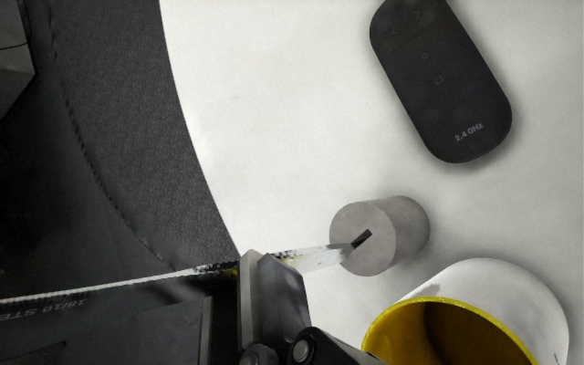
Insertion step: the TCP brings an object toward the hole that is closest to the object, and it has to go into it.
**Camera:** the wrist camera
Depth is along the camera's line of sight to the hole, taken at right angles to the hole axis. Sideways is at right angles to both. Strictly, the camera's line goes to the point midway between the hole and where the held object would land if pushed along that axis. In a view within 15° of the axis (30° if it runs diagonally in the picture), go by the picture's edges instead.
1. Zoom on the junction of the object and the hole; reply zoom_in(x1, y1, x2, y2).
zoom_in(290, 190, 420, 320)
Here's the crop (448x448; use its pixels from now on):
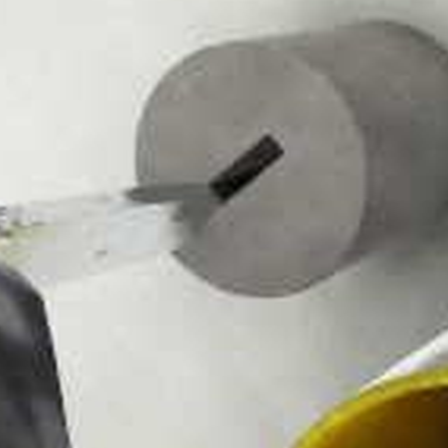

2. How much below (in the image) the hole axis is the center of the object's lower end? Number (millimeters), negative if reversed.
4

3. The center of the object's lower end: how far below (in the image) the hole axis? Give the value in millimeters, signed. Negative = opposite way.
4

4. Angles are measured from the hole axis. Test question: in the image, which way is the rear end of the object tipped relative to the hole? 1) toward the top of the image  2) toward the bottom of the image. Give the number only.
1

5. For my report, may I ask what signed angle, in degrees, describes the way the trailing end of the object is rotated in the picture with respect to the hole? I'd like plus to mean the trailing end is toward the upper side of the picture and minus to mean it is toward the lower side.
+4°

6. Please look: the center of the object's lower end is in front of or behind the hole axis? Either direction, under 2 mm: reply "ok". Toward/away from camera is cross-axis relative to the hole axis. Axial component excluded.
behind

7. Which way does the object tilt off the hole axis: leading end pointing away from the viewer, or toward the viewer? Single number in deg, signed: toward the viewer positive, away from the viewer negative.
-6

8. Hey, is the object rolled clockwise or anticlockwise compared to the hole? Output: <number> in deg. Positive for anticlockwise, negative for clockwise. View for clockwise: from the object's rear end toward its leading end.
11

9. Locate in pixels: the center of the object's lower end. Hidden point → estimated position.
[199, 214]

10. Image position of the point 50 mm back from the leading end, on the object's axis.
[45, 246]

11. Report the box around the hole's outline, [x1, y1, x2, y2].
[205, 132, 285, 207]

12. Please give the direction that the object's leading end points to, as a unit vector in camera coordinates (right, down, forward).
[0.52, 0.06, 0.85]

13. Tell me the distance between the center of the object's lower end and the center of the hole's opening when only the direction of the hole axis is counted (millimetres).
14 mm

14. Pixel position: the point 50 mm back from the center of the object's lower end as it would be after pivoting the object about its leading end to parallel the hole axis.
[18, 281]

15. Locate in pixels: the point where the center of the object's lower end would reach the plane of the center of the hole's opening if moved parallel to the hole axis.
[239, 199]
